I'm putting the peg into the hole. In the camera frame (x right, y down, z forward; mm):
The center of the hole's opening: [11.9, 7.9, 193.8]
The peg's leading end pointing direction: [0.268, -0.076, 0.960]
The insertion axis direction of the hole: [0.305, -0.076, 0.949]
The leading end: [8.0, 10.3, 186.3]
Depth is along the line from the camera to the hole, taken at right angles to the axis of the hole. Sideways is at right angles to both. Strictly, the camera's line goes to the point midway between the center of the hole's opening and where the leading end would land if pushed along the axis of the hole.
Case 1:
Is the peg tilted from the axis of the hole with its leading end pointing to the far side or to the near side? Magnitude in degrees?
2 degrees to the far side
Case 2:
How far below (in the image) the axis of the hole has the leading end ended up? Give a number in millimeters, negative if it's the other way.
1.1
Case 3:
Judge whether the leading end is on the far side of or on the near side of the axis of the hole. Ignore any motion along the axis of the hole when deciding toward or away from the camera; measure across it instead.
far side
